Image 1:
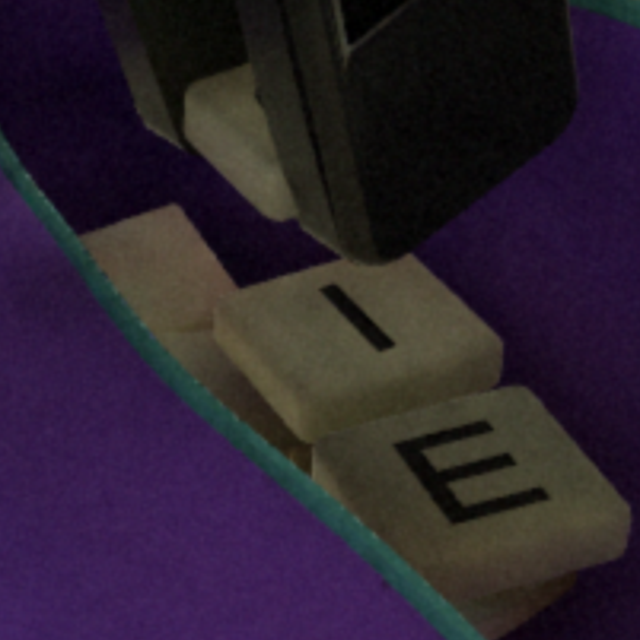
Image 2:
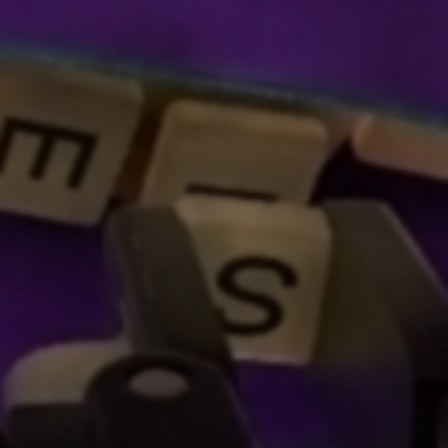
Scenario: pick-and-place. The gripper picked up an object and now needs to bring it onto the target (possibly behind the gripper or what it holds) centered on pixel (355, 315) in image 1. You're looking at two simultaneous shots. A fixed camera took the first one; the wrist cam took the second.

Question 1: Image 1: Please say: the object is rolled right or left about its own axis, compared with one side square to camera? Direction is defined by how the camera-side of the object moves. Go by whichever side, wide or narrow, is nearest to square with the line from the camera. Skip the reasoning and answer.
right

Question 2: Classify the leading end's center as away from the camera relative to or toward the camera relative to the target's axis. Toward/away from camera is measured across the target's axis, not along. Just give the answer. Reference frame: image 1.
toward

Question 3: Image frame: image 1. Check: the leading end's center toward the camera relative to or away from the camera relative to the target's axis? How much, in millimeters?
toward, 4.8 mm
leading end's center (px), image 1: (325, 146)
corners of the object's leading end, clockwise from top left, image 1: (164, 122), (374, 72), (496, 171), (270, 228)
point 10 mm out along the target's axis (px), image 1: (358, 214)
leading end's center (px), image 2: (244, 266)
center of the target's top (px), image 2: (232, 195)
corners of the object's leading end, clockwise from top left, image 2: (180, 188), (357, 209), (303, 337), (137, 319)
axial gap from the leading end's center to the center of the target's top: 19.1 mm
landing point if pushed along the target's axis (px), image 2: (218, 160)
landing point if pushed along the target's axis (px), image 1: (321, 348)
